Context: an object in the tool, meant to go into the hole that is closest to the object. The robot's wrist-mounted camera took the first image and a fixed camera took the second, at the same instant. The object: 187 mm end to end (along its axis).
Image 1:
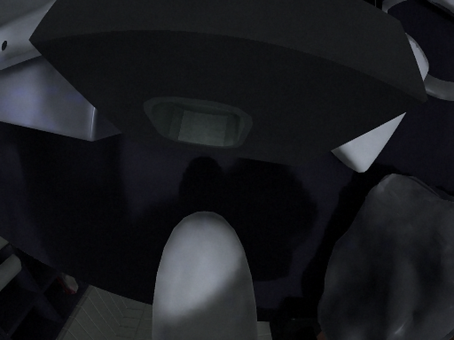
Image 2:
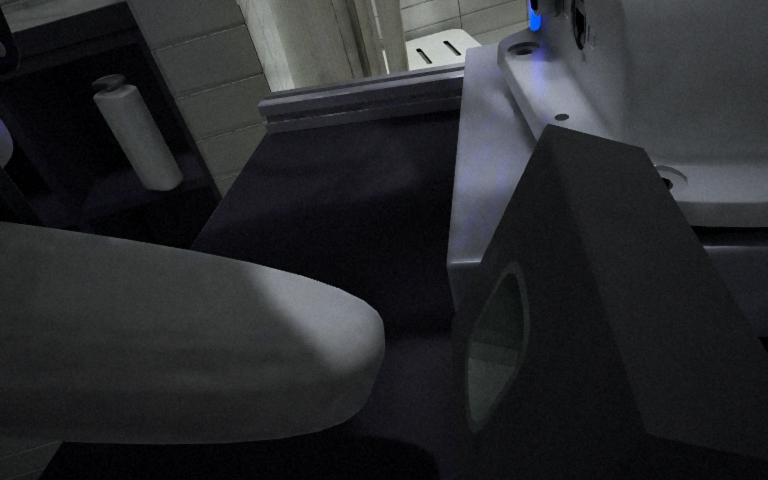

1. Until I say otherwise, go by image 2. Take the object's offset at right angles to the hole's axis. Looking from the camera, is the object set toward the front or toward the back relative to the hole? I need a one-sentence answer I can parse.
It is set toward the back.
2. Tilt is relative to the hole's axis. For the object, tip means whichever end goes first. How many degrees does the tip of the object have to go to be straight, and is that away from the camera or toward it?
4°, toward the camera
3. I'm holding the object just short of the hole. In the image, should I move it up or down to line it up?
up
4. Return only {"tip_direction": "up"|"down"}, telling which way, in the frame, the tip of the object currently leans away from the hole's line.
{"tip_direction": "up"}
